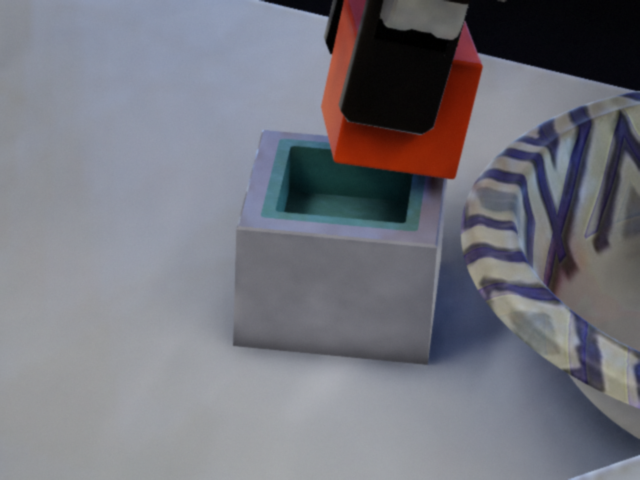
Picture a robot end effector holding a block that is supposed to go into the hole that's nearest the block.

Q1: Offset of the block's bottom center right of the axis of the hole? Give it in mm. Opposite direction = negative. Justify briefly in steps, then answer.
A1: Bottom at [386, 144], hole at [346, 183]
Gap along the axis ≈ 6.3 mm
Pushed straight in, it lands at [384, 166]
Its miss has a component of 37.2 px right
Scale that way ≈ 4.22 px/mm
Offset = 37.2 / 4.22 = 8.8 mm
Answer: 8.8

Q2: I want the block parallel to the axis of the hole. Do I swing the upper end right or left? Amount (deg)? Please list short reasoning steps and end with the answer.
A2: Bottom at [386, 144]
10 mm back along its center line: [395, 106]
If it were straight, that would be at [388, 107]
The difference has a component of 6.8 px right
At about 4.26 px/mm, that's 6.8 / 4.26 = 1.6 mm
Its upper end leans asin(1.6 / 10) = 9° that way, so its bottom points left
Answer: left, 9°

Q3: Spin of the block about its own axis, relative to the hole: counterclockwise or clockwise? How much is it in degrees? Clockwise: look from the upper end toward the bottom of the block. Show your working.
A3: Across its bottom, its midline runs from [326, 135] to [446, 152]
Matched to the hole, that would run from [326, 130] to [446, 158]
So it's rolled about 12° counterclockwise
Answer: counterclockwise, 12°

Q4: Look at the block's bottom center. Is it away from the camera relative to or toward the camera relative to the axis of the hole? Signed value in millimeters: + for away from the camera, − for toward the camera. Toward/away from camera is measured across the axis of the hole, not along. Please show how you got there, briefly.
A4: Bottom at [386, 144], hole at [346, 183]
Gap along the axis ≈ 6.3 mm
Pushed straight in, it lands at [384, 166]
Its miss has a component of 19.0 px away from the camera
Scale that way ≈ 2.15 px/mm
Offset = 19.0 / 2.15 = 8.8 mm
Answer: 8.8

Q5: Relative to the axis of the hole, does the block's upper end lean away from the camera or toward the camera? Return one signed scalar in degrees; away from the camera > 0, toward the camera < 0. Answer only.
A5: 5

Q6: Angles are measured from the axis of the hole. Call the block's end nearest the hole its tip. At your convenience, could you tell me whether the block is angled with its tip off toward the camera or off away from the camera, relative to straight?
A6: Toward

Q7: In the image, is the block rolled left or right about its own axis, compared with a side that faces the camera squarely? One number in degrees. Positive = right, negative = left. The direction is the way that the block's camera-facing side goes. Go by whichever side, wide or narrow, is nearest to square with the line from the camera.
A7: 13

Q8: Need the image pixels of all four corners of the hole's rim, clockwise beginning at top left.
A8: [290, 145], [415, 157], [405, 223], [275, 211]

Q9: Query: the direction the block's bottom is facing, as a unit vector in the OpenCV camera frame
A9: [-0.20, 0.87, 0.45]

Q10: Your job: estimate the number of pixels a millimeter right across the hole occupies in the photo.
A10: 4.2

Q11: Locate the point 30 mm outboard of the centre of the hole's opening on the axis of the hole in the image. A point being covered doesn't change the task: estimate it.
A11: [353, 71]

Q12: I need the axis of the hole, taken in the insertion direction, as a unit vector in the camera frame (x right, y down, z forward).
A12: [-0.04, 0.85, 0.53]

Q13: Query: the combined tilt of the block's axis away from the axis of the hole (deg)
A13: 11°
